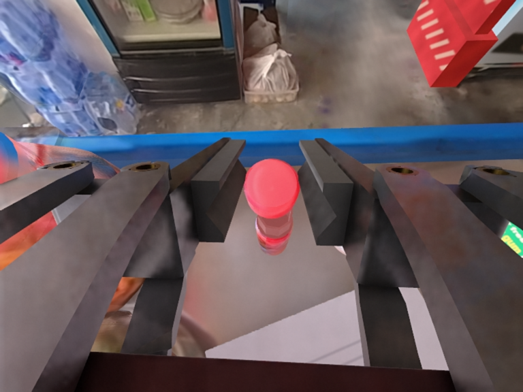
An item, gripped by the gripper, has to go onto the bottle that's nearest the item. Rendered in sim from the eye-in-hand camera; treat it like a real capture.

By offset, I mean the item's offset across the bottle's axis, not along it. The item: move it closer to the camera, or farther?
Closer

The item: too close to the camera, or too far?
Too far

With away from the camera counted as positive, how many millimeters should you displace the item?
-3.7 mm

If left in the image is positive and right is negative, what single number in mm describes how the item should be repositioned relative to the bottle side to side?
-3.4 mm

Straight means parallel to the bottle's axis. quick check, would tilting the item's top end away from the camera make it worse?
no

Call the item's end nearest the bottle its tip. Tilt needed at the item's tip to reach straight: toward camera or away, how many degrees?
Toward, 7°
